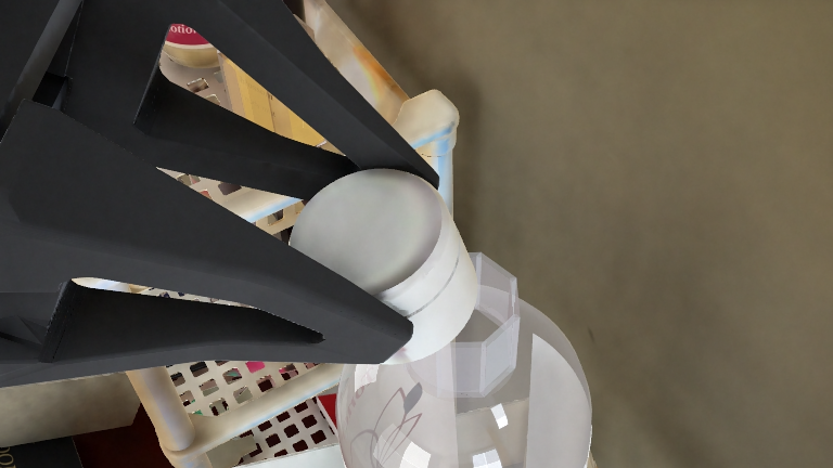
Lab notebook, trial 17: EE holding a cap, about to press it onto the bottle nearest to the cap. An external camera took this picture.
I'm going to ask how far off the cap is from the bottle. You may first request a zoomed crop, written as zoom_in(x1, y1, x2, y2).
zoom_in(240, 118, 590, 468)
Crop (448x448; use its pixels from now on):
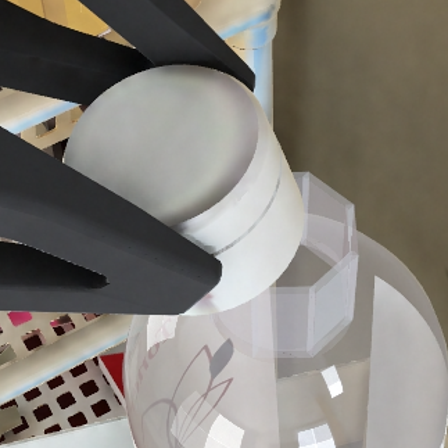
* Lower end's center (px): [206, 226]
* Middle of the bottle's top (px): [281, 230]
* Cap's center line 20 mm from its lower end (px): [171, 155]
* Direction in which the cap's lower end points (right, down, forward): [0.25, 0.58, 0.78]
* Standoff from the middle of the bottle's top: 6.7 mm
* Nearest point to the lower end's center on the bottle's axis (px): [281, 206]
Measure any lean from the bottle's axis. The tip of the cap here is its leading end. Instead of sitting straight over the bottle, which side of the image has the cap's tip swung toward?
Right
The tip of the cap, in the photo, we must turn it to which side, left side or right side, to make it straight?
left
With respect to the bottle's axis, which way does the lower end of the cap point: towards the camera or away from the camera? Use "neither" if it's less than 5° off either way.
neither
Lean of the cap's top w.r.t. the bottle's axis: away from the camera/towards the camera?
Towards
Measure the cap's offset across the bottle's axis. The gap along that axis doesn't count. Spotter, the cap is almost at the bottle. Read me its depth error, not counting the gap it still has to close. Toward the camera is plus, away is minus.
+3.9 mm
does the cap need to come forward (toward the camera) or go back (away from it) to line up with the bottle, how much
back, 3.9 mm
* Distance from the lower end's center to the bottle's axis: 12.8 mm
